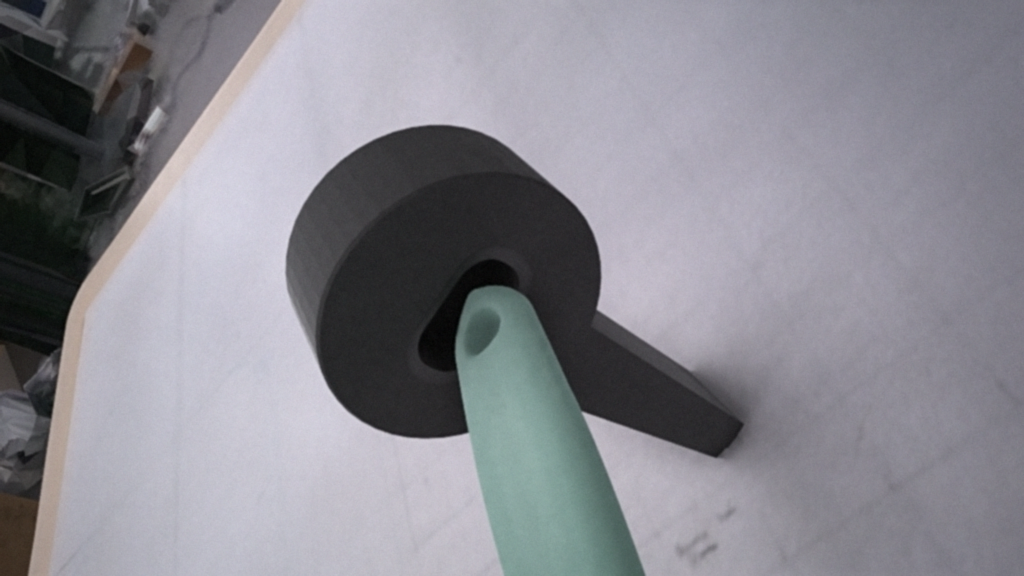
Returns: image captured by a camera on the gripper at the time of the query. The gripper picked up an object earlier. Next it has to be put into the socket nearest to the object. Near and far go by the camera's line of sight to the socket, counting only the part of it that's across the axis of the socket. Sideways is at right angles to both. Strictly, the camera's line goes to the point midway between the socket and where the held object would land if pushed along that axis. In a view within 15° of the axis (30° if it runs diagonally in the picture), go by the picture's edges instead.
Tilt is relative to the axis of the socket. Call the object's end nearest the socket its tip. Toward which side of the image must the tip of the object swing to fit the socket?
Left

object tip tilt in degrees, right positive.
14

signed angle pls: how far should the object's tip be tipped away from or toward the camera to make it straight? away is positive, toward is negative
+6°

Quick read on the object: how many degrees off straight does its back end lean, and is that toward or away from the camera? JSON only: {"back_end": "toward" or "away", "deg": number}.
{"back_end": "away", "deg": 6}

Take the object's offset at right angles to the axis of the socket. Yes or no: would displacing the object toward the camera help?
No

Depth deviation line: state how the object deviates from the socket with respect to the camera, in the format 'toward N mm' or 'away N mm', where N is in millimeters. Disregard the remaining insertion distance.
toward 2.2 mm

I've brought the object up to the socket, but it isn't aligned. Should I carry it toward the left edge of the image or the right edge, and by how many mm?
The left edge, 3.5 mm

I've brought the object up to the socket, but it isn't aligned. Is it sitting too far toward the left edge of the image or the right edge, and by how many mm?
The right edge, 3.5 mm
